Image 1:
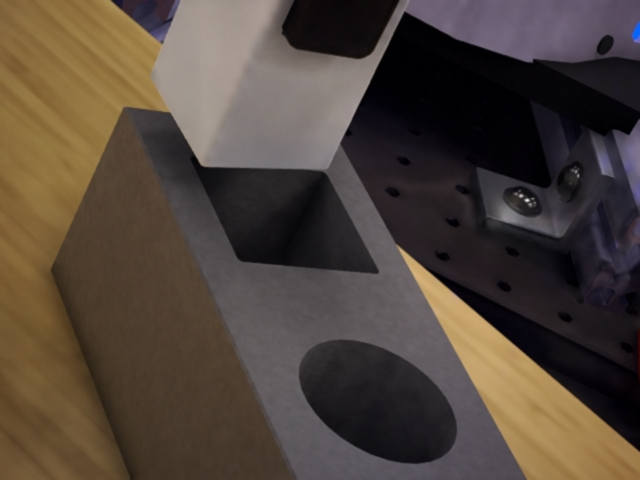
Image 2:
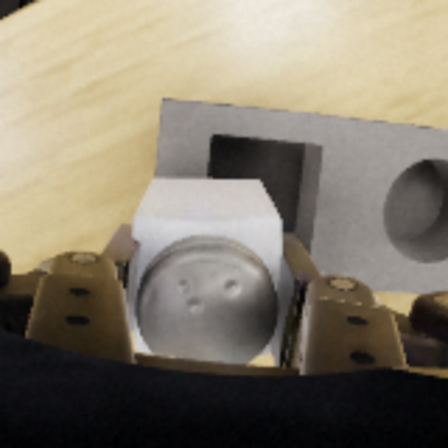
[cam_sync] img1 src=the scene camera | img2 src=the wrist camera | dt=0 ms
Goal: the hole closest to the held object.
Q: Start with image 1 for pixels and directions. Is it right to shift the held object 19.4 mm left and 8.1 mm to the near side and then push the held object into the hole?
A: Not yet. That move goes the wrong way. Roll the held object 5° clockwise, as seen from its back end. Move the held object 19.4 mm right and 8.1 mm to the near side. Then slide it straight in.
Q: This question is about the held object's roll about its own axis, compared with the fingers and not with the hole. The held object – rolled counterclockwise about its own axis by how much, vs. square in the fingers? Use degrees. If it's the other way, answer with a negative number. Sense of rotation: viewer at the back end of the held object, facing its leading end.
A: 6
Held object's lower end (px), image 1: (237, 123)
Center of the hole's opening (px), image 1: (284, 214)
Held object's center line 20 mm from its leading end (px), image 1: (268, 56)
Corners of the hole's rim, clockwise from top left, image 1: (188, 155), (325, 171), (380, 274), (238, 261)
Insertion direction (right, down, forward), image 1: [-0.40, 0.75, 0.53]
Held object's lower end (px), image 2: (205, 232)
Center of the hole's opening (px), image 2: (261, 196)
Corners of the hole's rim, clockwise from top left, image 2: (211, 133), (323, 145), (309, 256), (200, 247)
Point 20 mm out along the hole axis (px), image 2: (268, 207)
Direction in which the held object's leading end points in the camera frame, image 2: [-0.01, -0.16, 0.99]
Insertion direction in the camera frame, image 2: [-0.01, -0.13, 0.99]
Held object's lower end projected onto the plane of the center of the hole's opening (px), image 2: (205, 224)
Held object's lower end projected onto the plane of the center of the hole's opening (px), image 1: (219, 161)
